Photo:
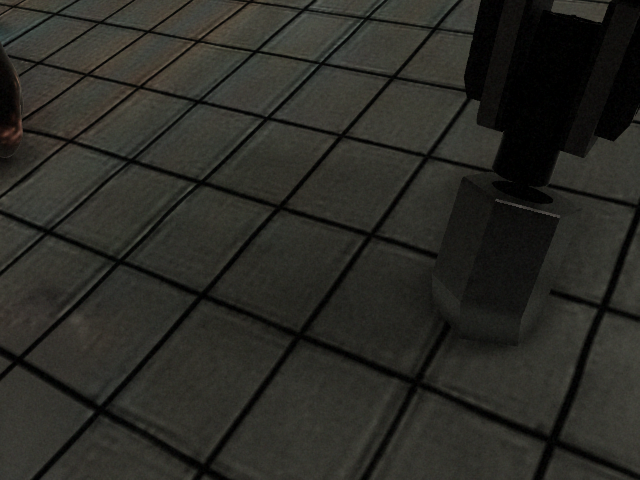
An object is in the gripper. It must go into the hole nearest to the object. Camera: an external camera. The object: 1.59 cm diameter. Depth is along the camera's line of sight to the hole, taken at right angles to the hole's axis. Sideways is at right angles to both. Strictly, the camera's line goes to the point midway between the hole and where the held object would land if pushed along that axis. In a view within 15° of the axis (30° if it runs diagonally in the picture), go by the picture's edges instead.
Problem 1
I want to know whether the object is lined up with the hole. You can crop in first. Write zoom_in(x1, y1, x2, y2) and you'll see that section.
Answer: zoom_in(310, 20, 640, 350)
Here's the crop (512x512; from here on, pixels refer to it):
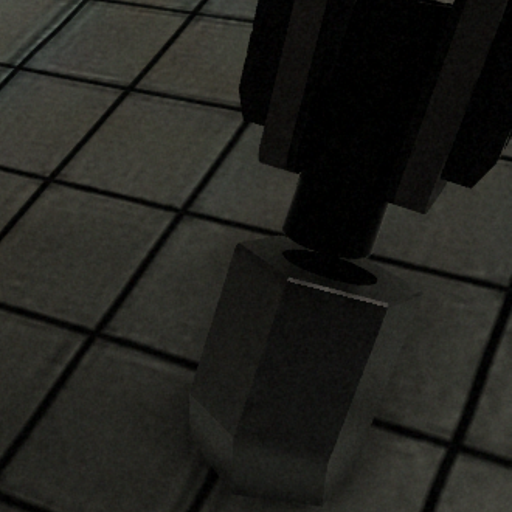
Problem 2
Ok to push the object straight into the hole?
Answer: No. Swing the object's rear end 5° away from the viewer, pivoting on its leading end. Move the object 2 mm to the right and 3 mm toward the viewer. Then push it straight in.
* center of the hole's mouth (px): [329, 266]
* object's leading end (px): [326, 240]
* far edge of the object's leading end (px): [330, 228]
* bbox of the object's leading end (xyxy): [281, 223, 371, 259]
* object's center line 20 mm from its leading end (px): [364, 130]
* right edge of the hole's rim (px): [377, 281]
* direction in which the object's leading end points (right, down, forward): [-0.18, 0.88, 0.45]
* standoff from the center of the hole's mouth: 4 mm
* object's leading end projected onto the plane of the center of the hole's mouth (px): [319, 259]
